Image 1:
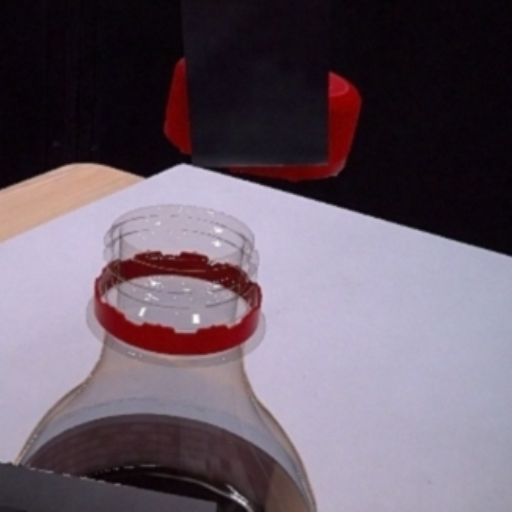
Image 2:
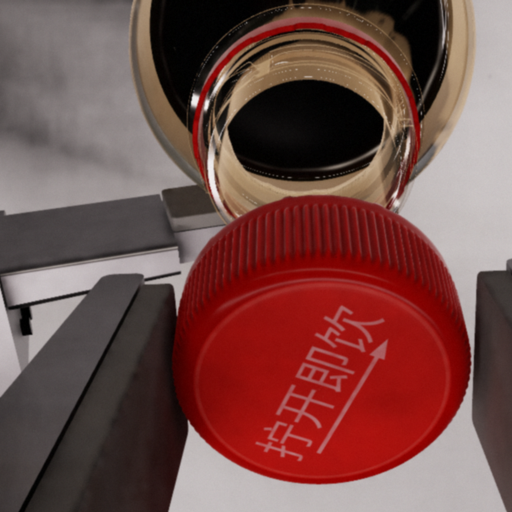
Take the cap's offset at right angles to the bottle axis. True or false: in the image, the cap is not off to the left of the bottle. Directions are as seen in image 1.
True
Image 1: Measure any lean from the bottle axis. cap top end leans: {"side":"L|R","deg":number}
{"side":"R","deg":6}
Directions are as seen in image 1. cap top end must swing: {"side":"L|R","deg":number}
{"side":"L","deg":6}
